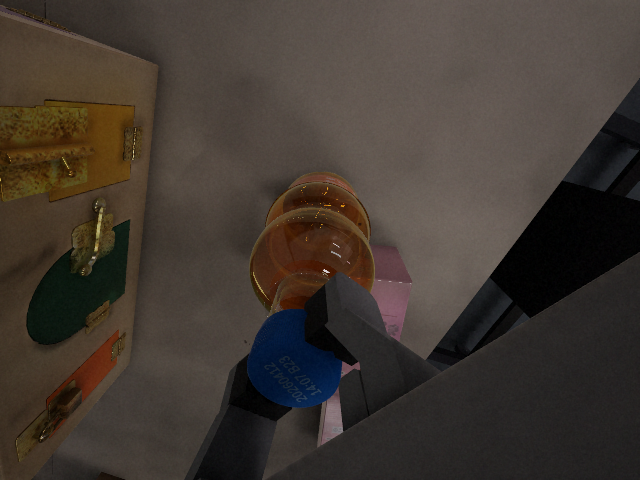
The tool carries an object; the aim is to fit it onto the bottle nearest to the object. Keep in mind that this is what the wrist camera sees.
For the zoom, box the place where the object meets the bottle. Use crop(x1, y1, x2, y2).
crop(220, 250, 360, 390)
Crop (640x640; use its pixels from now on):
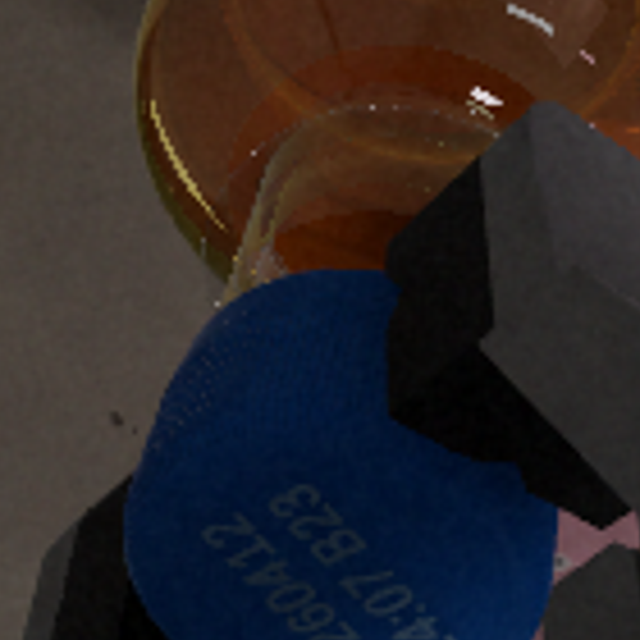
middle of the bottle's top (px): [389, 300]
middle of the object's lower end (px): [367, 420]
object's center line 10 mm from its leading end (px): [341, 531]
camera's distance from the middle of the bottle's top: 10.6 cm
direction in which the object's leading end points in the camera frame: [0.11, -0.39, 0.91]
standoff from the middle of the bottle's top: 11 mm
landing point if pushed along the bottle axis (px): [383, 318]

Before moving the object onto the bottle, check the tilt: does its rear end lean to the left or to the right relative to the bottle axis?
left

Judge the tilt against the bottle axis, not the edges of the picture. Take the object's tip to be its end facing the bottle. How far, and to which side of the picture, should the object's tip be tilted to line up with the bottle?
3° to the left

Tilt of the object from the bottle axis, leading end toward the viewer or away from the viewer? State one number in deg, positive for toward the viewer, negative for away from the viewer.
1

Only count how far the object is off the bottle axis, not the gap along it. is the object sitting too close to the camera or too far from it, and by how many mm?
too far from the camera, 2 mm

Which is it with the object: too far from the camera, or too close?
Too far from the camera, 2 mm.
